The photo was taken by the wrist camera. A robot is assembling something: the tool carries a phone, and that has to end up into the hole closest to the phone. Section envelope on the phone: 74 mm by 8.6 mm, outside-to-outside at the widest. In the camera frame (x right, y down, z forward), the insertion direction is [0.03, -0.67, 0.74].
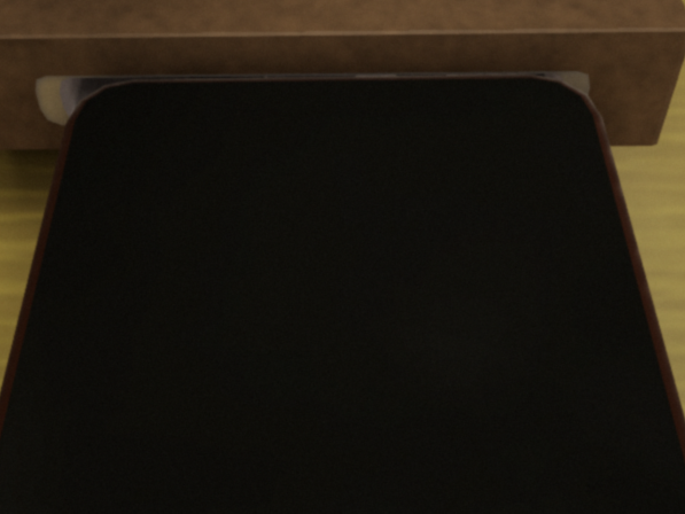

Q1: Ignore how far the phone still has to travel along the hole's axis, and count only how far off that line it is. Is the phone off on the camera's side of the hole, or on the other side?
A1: the camera's side

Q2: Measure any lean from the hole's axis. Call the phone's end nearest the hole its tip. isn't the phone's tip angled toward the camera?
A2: yes

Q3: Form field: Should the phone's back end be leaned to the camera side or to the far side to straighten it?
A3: The back end should be leaned 3.3° to the camera side.

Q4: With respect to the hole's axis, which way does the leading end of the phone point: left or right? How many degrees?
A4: right, 0.2 degrees

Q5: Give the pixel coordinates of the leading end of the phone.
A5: (329, 90)

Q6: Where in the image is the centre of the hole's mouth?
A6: (309, 99)

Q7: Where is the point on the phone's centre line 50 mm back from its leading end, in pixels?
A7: (333, 422)

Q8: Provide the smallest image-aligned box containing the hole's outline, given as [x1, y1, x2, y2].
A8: [55, 73, 567, 123]

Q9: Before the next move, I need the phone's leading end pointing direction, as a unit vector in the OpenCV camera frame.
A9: [0.03, -0.71, 0.70]

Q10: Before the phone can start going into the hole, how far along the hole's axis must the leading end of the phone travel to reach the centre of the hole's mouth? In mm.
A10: 2.3 mm

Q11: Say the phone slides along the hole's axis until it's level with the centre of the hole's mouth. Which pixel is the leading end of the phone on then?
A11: (329, 80)
